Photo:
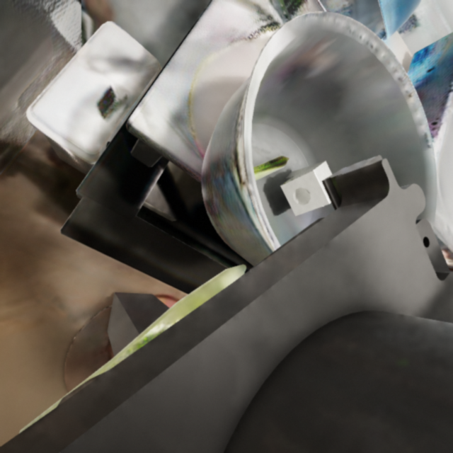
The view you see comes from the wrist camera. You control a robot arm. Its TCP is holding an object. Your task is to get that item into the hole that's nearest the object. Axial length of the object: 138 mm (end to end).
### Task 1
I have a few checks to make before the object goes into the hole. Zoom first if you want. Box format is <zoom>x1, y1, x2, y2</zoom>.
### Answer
<zoom>160, 120, 340, 300</zoom>
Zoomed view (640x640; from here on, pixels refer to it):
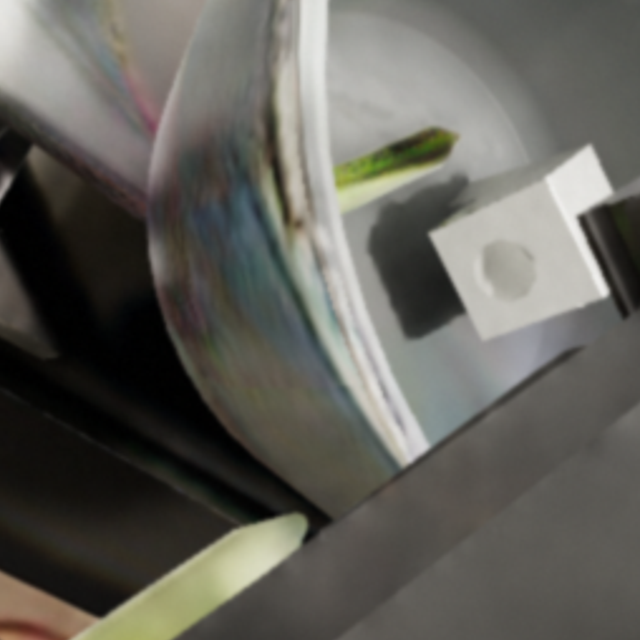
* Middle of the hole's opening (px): (504, 270)
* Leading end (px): (299, 521)
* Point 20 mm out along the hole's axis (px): (477, 294)
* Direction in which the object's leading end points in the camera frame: [0.62, -0.40, 0.68]
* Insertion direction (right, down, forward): [0.56, -0.40, 0.72]
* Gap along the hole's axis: 117.8 mm
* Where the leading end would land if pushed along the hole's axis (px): (509, 314)
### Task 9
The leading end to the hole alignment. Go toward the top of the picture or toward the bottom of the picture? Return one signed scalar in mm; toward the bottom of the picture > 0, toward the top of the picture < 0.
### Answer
-12.6
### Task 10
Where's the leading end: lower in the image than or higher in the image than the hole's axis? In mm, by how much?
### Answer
12.6 mm lower
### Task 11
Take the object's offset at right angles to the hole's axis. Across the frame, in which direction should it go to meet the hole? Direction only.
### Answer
left
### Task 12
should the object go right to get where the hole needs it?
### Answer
no
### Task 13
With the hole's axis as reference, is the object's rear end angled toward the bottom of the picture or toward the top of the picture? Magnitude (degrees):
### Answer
1° down
